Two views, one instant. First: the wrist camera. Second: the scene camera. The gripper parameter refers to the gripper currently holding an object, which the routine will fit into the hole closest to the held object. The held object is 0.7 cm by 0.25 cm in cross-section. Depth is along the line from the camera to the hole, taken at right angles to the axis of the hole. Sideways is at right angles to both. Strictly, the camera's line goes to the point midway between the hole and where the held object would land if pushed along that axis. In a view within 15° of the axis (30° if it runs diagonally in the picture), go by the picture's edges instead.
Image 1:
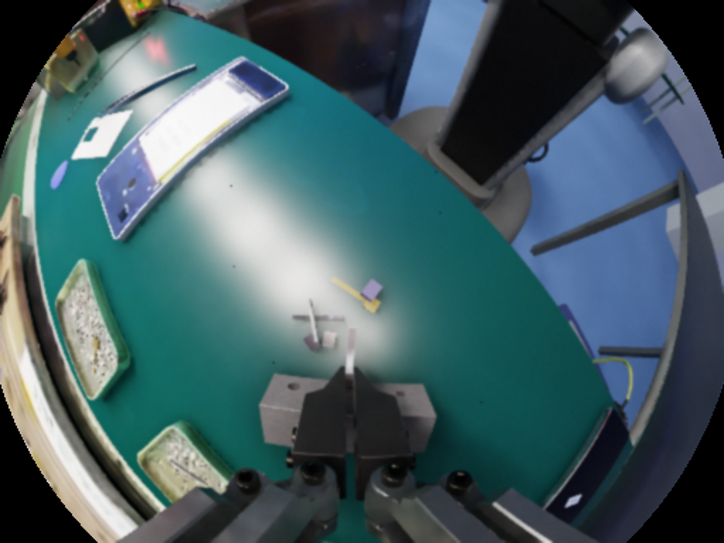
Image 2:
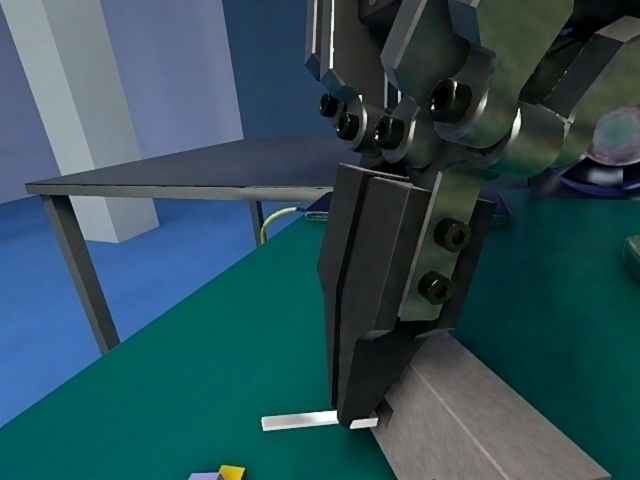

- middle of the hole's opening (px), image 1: (347, 391)
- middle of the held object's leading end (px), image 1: (348, 385)
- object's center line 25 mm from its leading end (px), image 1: (352, 334)
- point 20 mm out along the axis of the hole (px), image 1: (351, 353)
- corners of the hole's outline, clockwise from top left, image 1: (336, 387), (358, 388), (359, 396), (335, 394)
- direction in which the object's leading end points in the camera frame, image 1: [-0.09, 0.99, 0.13]
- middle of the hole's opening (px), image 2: (380, 405)
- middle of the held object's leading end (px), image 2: (370, 411)
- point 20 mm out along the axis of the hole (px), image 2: (308, 407)
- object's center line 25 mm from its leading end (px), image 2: (276, 420)
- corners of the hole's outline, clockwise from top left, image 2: (374, 382), (393, 411), (386, 429), (368, 399)
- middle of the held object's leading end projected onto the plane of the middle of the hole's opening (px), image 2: (378, 411)
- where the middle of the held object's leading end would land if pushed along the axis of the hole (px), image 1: (347, 389)
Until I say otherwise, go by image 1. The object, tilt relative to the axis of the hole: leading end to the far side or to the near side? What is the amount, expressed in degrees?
near side, 3°
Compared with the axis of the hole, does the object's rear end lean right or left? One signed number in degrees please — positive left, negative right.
0
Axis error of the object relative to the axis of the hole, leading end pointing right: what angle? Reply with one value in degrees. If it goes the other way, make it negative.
0
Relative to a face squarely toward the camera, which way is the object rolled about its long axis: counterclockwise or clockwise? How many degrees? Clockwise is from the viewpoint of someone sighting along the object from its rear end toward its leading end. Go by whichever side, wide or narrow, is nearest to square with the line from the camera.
Hard to tell from this view: somewhere between 5° clockwise and 32° counterclockwise. A closer look or another angle would help.
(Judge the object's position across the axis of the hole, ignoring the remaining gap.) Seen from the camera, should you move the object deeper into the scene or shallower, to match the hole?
Shallower
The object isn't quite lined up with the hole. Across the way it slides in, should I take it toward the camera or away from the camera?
toward
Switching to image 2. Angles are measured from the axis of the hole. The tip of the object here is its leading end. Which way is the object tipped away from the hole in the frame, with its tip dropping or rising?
rising
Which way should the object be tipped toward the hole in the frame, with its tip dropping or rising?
dropping
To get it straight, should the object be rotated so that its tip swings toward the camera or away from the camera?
Away from the camera
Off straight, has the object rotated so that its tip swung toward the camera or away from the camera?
Toward the camera
